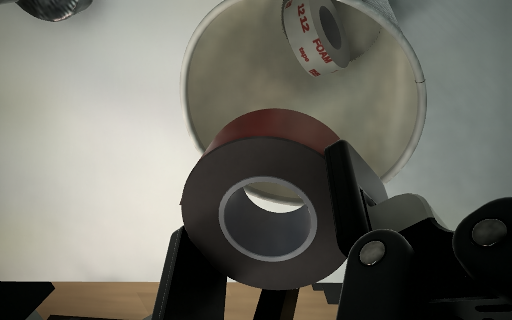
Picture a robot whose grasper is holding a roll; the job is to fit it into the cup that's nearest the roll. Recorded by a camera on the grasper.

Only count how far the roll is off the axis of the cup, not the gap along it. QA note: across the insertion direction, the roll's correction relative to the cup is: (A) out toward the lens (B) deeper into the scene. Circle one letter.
A
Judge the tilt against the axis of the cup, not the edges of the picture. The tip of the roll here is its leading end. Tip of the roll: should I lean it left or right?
Right.
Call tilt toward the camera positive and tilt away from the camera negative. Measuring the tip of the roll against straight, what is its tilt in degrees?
-10°
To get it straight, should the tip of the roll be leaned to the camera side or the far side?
Lean it 10° to the camera side.
